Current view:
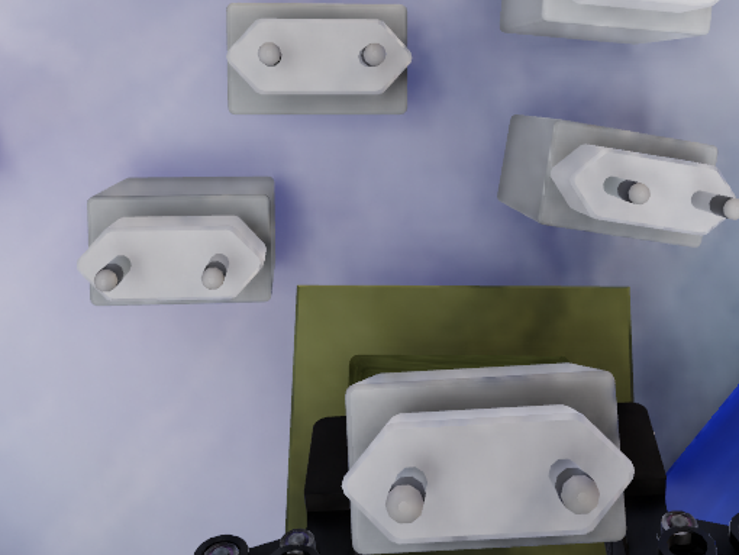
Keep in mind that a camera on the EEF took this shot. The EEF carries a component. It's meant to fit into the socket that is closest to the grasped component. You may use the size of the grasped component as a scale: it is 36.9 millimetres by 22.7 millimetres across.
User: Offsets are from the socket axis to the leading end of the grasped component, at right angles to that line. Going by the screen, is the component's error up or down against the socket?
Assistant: The error is down on the screen.
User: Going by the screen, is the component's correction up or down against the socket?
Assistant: The correction is up on the screen.
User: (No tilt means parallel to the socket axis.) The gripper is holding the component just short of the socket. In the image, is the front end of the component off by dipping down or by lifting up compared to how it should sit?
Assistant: up
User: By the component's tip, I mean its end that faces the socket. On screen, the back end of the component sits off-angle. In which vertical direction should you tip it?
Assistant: Up
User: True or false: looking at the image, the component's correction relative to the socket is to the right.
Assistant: False
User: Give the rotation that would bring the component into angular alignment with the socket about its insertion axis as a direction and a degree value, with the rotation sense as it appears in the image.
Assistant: clockwise 4 deg
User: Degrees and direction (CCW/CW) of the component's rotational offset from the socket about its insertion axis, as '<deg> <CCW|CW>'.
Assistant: 4 CCW
